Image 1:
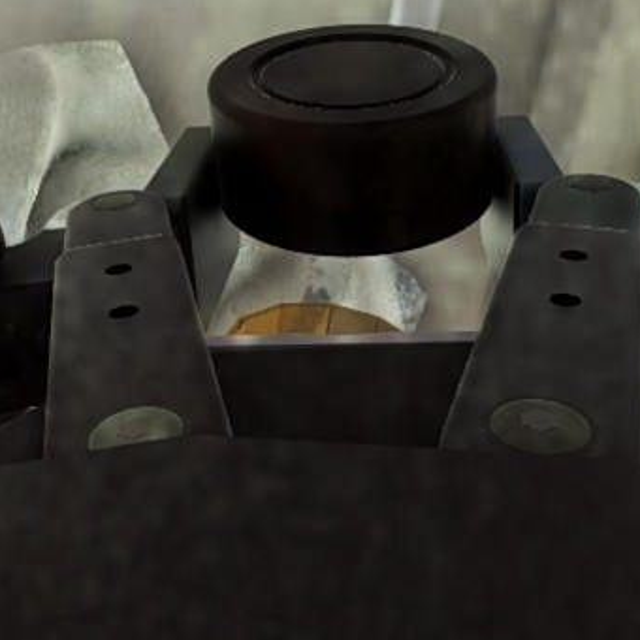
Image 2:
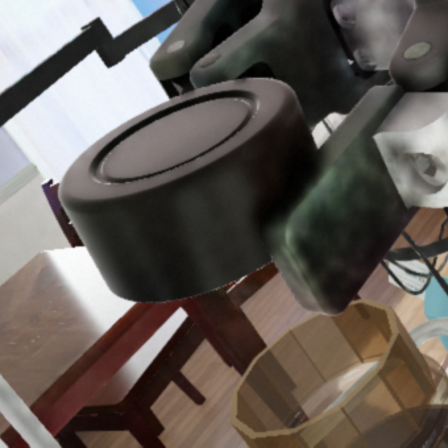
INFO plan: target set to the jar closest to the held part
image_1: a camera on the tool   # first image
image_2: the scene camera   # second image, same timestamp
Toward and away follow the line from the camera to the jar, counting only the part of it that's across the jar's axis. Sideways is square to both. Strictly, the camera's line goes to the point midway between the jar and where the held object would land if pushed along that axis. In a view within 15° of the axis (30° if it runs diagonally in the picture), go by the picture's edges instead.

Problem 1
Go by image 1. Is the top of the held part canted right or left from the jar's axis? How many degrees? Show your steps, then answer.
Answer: Leading end at (356, 183)
10 mm back along its center line: (354, 126)
If it were straight, that would be at (366, 125)
The difference has a component of 11.1 px left
At about 6.47 px/mm, that's 11.1 / 6.47 = 1.7 mm
Its top leans asin(1.7 / 10) = 10° that way, so its leading end points right
Final answer: left, 10°

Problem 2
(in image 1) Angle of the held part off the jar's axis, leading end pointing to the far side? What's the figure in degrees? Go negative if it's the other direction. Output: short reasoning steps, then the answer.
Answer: If it were straight, the held part would be seen about 66° from end-on
It's seen about 62° from end-on
Its top leans 66 - 62 = 4° to the near side, so its leading end points to the far side
Final answer: +4
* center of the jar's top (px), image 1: (327, 360)
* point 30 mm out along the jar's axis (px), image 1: (352, 208)
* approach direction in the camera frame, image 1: [-0.14, 0.89, 0.43]
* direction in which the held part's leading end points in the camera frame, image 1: [0.04, 0.88, 0.48]
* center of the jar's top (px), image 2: (312, 363)
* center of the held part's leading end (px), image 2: (218, 226)
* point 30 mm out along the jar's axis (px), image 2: (231, 245)
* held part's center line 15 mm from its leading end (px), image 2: (184, 156)
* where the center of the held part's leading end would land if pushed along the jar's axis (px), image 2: (312, 363)
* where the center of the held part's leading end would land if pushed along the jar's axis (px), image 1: (327, 360)
